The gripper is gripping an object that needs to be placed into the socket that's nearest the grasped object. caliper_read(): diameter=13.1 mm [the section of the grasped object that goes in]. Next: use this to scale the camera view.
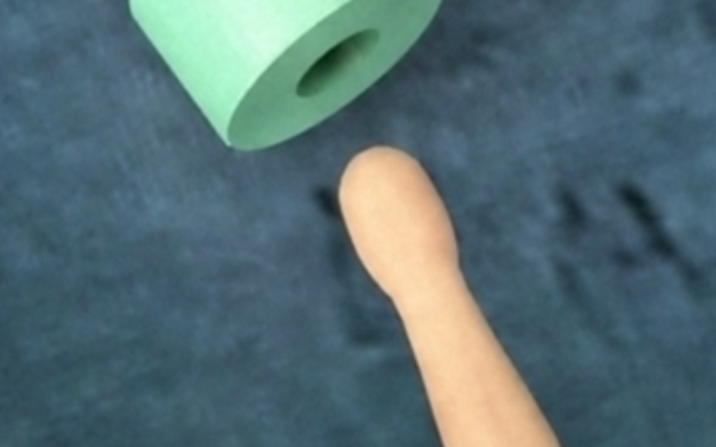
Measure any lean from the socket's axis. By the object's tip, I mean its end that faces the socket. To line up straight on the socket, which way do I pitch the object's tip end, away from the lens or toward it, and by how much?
Away from the lens, 9°
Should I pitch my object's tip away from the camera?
Yes.
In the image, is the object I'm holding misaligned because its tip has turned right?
Yes
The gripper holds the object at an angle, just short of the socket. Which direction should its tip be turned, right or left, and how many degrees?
Left, 13 degrees
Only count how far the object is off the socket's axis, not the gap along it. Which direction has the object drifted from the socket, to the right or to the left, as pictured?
It has drifted to the left.
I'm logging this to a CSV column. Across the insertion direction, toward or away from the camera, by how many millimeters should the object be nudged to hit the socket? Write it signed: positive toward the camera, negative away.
4
